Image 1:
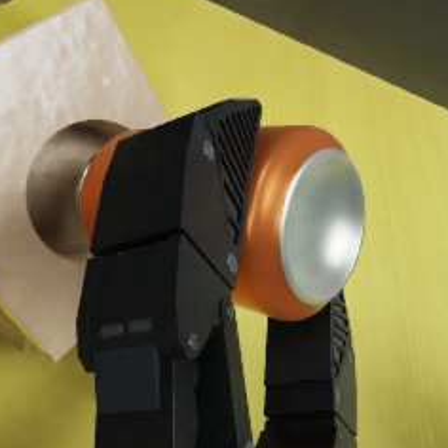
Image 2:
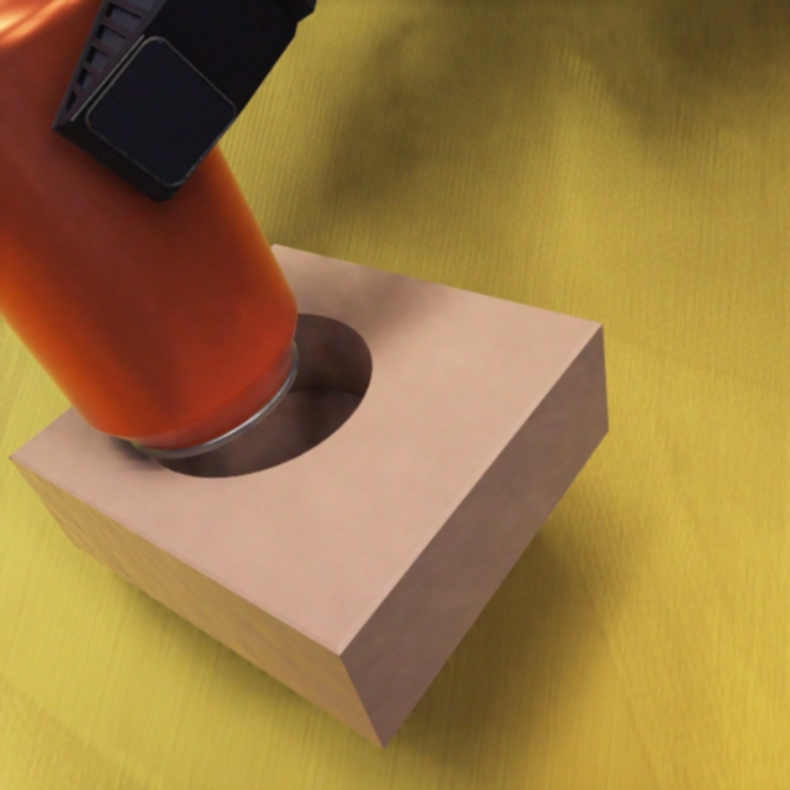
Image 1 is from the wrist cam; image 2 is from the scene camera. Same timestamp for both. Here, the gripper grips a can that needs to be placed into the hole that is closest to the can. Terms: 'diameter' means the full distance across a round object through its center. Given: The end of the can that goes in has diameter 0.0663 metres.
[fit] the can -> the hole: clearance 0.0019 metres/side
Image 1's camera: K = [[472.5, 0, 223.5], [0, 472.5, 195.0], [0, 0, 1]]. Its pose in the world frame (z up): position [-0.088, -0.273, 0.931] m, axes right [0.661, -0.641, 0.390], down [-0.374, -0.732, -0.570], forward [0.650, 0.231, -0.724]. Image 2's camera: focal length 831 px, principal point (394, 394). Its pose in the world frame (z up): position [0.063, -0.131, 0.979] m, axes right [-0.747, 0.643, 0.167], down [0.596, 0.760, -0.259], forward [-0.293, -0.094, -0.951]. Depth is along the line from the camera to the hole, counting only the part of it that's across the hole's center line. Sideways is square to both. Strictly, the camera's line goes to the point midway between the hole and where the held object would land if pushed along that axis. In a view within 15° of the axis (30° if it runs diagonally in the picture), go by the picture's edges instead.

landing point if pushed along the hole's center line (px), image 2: (216, 396)
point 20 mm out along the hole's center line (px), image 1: (120, 195)
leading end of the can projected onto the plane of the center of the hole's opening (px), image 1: (122, 196)
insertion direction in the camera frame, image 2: [0.21, 0.73, 0.65]
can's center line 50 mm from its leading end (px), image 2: (121, 246)

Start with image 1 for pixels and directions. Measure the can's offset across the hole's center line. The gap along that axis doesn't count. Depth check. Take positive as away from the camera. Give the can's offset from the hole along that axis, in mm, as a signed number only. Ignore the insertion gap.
+11.5

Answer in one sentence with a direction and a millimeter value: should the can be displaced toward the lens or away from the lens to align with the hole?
It should be displaced 11.5 mm toward the lens.
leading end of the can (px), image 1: (124, 197)

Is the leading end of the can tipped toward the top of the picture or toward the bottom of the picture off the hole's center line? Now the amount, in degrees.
up, 1 degree

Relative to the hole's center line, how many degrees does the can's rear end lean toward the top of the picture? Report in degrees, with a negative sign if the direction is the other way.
-1
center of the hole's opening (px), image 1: (100, 192)
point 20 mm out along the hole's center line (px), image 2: (231, 333)
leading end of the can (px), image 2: (212, 388)

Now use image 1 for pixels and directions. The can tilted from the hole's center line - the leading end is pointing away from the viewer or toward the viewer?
toward

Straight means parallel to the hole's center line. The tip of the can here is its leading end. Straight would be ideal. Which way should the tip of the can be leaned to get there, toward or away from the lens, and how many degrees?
Away from the lens, 7°
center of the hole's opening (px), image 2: (254, 387)
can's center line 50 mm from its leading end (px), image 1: (193, 207)
